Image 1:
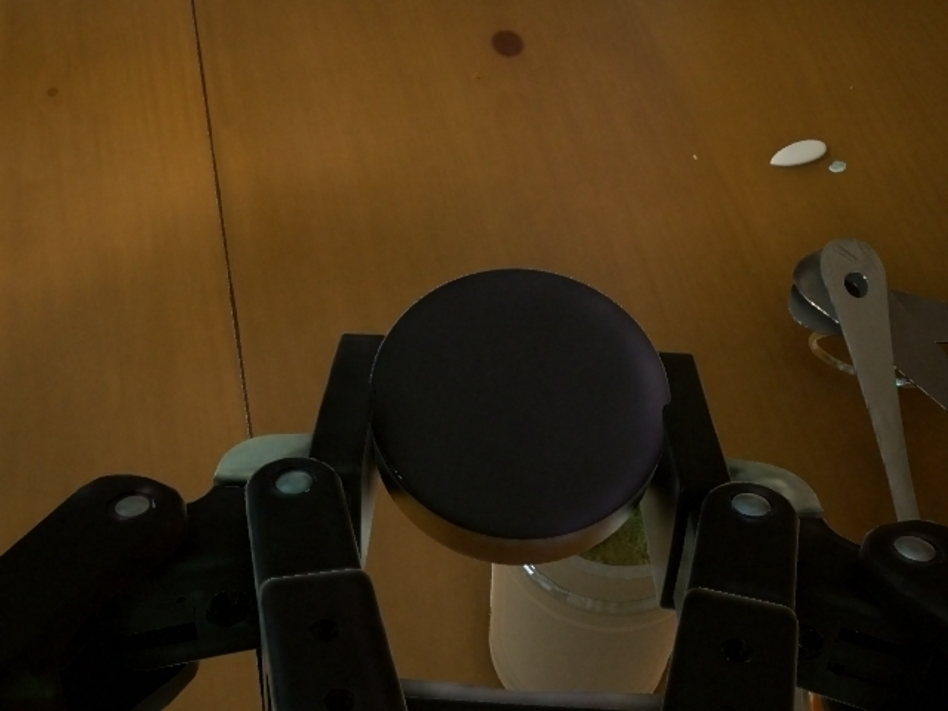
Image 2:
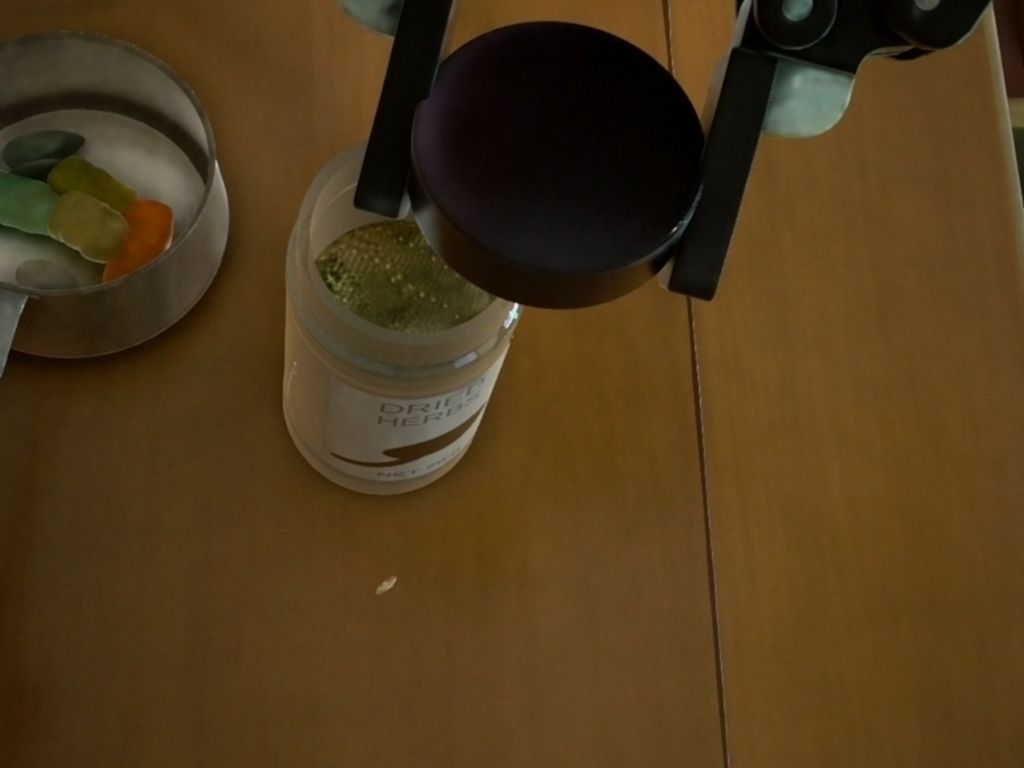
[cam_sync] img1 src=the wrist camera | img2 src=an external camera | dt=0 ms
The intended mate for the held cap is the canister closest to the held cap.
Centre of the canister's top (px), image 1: (617,473)
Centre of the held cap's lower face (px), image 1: (514,427)
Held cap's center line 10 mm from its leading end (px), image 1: (519,398)
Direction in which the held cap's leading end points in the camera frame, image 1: [-0.03, 0.48, 0.87]
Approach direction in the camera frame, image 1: [0.00, 0.56, 0.83]
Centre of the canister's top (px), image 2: (414,236)
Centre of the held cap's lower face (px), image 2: (549,183)
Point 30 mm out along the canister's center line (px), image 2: (431,152)
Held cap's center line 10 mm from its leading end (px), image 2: (559,147)
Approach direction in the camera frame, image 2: [-0.14, 0.33, 0.93]
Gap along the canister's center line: 22.0 mm
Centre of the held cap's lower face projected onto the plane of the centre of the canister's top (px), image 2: (528,241)
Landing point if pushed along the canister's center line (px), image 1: (510,492)
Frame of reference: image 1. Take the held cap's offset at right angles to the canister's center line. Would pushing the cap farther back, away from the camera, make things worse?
No
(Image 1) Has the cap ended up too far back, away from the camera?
No
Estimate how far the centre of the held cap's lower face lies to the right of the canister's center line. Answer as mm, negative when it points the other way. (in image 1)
-17.6
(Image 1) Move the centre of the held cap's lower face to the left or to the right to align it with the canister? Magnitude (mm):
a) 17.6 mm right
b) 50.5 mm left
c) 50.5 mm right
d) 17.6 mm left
a
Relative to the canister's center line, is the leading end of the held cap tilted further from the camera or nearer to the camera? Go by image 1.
Further
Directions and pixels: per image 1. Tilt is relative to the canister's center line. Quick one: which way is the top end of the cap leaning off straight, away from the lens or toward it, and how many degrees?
Toward the lens, 5°
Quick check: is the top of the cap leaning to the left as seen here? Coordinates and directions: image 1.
No.
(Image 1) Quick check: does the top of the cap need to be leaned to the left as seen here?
Yes.
